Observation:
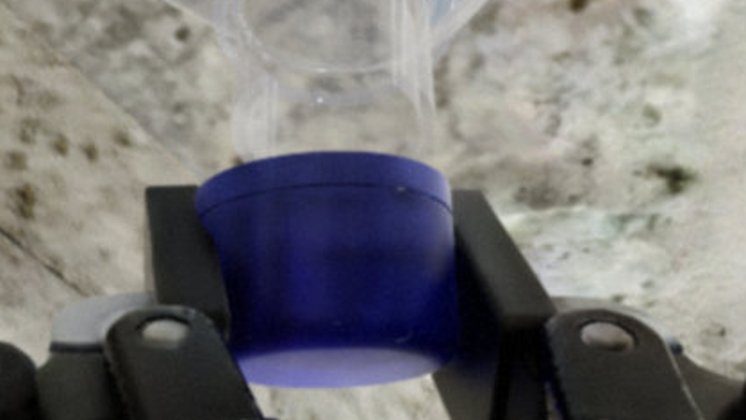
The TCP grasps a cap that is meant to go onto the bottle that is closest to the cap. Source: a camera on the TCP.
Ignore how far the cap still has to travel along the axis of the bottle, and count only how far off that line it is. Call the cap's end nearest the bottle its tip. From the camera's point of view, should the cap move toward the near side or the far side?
Toward the near side.
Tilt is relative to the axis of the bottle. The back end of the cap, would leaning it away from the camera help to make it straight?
No
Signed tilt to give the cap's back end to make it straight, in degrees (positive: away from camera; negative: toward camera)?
-23°
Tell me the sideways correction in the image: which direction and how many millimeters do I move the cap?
Right, 1.3 mm
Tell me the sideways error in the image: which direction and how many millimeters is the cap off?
Left, 1.3 mm
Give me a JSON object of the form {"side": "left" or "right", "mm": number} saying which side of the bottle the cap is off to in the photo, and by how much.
{"side": "left", "mm": 1.3}
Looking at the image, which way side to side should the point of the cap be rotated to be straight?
Right
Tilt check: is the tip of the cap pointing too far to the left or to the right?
left
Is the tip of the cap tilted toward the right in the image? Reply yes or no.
no
